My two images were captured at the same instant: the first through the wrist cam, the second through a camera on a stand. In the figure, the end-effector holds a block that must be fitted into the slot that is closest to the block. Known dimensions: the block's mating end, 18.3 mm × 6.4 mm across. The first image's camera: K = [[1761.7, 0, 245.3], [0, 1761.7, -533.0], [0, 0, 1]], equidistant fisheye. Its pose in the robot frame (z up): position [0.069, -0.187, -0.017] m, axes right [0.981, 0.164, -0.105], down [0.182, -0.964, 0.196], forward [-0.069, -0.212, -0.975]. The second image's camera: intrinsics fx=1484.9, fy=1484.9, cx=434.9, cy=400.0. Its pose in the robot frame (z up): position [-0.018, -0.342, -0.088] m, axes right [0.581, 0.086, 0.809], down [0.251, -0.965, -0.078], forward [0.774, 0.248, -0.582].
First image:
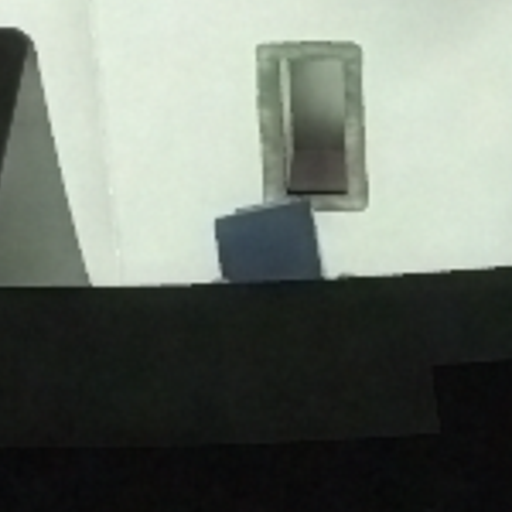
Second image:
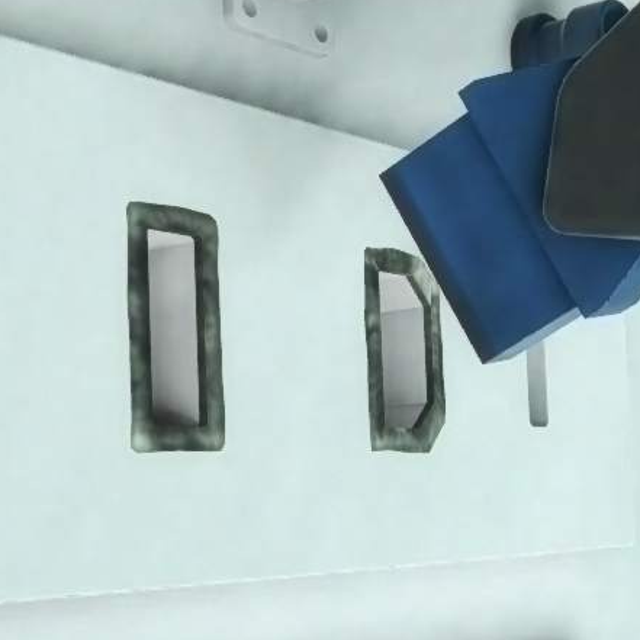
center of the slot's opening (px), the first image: [313, 129]
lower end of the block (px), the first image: [284, 287]
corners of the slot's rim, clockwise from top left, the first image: [277, 58], [343, 58], [348, 196], [285, 195]
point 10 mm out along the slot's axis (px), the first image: [307, 176]
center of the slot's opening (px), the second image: [177, 328]
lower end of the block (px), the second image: [445, 268]
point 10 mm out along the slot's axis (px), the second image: [253, 316]
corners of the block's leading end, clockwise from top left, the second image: [378, 174], [411, 177], [511, 359], [482, 365]
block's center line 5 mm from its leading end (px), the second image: [492, 237]
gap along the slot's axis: 33 mm
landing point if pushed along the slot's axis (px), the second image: [173, 311]
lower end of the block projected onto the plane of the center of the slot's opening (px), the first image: [309, 118]

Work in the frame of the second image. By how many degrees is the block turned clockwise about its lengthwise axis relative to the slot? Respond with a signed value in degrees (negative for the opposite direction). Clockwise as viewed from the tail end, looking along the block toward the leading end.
-11

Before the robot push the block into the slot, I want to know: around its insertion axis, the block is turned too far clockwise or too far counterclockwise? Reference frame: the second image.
Too far counterclockwise

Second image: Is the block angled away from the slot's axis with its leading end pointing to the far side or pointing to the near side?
near side

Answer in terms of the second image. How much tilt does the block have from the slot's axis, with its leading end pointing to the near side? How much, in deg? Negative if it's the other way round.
11

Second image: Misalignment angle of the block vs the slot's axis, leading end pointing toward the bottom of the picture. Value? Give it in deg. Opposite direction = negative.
23

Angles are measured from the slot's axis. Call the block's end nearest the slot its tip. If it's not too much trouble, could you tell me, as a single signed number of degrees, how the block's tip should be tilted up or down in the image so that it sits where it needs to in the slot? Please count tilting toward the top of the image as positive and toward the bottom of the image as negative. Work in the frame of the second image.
+23°

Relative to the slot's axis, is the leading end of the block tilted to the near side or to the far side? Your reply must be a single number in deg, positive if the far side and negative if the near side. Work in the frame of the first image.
25

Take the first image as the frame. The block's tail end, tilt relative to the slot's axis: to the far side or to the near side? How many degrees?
25° to the near side
